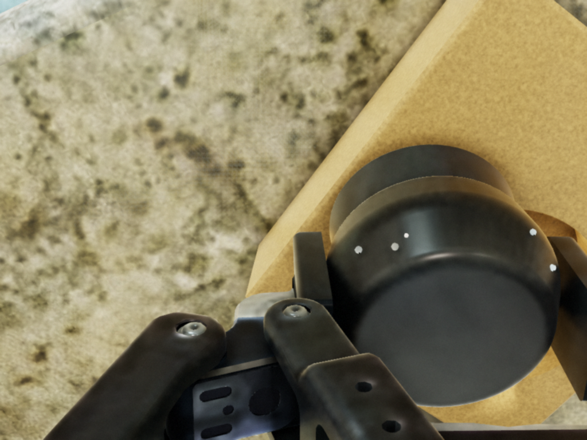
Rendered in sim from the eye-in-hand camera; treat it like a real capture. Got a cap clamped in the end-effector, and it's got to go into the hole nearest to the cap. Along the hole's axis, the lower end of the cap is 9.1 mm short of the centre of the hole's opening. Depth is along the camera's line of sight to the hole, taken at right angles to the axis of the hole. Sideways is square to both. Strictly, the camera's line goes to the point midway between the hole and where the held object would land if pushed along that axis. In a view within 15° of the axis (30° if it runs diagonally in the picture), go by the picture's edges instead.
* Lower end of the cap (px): [421, 225]
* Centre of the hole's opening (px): [501, 301]
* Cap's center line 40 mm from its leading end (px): [447, 333]
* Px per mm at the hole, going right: 3.6
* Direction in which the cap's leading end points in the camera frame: [0.02, -0.56, 0.83]
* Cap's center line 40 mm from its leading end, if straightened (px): [440, 305]
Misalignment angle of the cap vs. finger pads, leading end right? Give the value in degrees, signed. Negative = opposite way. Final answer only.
0
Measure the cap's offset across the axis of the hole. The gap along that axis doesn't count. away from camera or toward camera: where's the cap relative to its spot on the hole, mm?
toward camera, 34 mm
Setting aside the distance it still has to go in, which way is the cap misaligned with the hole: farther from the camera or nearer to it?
Nearer
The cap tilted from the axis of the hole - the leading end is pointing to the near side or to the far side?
Near side
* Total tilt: 11 deg
